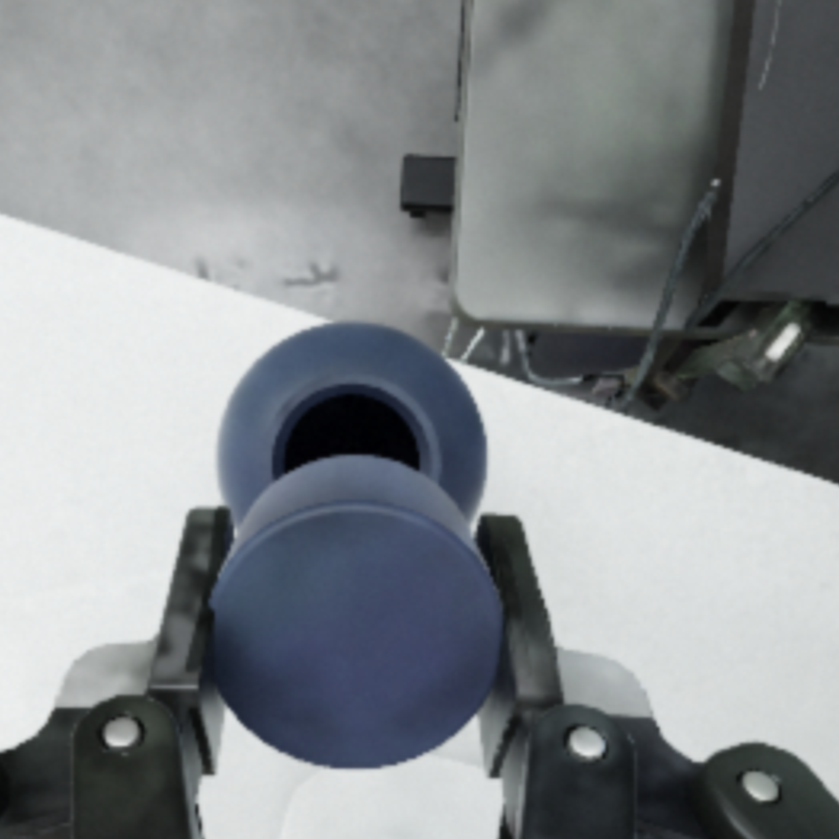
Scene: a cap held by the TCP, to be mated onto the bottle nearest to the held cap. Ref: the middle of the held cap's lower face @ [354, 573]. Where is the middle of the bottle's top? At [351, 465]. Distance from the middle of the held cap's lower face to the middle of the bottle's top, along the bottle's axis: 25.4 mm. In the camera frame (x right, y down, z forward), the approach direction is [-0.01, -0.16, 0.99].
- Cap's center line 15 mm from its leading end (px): [354, 609]
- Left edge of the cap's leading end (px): [232, 573]
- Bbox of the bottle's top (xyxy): [261, 372, 441, 555]
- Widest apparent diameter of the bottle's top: 183 px
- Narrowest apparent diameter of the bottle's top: 177 px
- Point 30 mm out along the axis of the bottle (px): [351, 467]
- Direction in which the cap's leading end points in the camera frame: [-0.01, -0.38, 0.92]
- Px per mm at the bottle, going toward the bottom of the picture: 5.0
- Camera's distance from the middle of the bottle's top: 15.5 cm
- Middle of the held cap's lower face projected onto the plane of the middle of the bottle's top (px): [354, 554]

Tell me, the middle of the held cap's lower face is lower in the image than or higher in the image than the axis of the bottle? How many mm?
18 mm lower

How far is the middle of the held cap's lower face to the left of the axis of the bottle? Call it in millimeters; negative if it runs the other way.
-1

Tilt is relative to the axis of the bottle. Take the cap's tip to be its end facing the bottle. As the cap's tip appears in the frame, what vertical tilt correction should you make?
Tip tilted down
